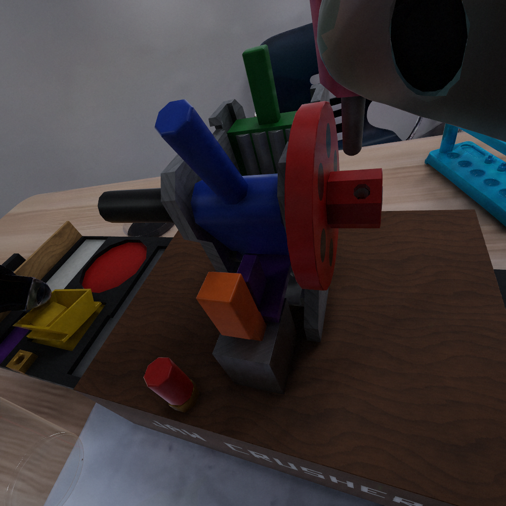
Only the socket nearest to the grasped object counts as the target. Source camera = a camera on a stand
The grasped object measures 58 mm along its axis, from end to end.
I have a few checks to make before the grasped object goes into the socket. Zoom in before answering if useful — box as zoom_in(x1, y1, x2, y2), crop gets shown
zoom_in(250, 70, 430, 250)
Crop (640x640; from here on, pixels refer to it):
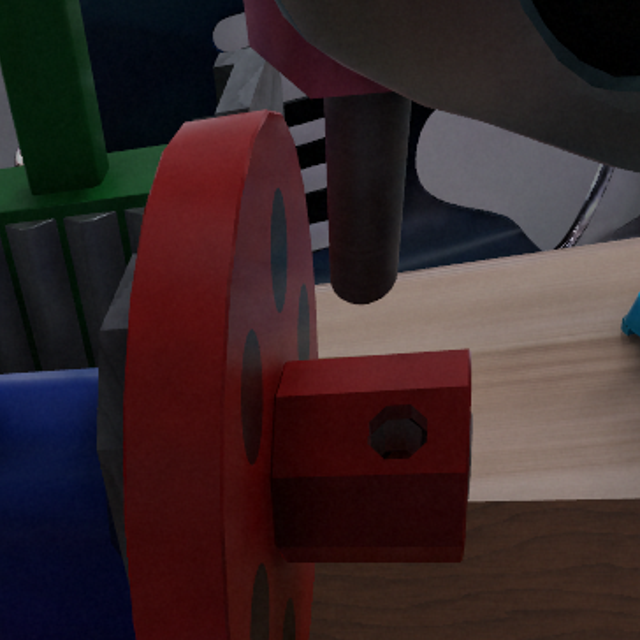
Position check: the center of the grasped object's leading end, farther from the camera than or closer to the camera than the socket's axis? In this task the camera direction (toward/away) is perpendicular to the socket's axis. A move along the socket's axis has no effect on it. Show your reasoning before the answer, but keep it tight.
Leading end at (363, 287), socket at (397, 432)
Gap along the axis ≈ 29.3 mm
Pushed straight in, it lands at (380, 407)
Its miss has a component of 27.1 px farther from the camera
Scale that way ≈ 9.11 px/mm
Offset = 27.1 / 9.11 = 3.0 mm
Final answer: Farther
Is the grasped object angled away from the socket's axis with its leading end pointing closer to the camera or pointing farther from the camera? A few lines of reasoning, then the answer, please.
If it were straight, the grasped object would be seen about 25° from end-on
It's seen about 29° from end-on
Its back end leans 29 - 25 = 4° farther from the camera, so its leading end points closer to the camera
Final answer: Closer
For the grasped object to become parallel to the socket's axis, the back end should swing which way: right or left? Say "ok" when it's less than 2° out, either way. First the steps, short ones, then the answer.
Leading end at (363, 287)
20 mm back along its center line: (367, 125)
If it were straight, that would be at (343, 148)
The difference has a component of 26.0 px right
At about 17.41 px/mm, that's 26.0 / 17.41 = 1.5 mm
Its back end leans asin(1.5 / 20) = 4° that way, so its leading end points left
Final answer: Left
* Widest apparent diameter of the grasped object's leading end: 60 px
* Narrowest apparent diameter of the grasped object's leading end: 51 px
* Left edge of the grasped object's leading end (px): (334, 293)
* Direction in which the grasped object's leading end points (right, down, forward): [0.31, 0.18, 0.94]
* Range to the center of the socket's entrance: 11.9 cm
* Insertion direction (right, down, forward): [0.37, 0.11, 0.92]
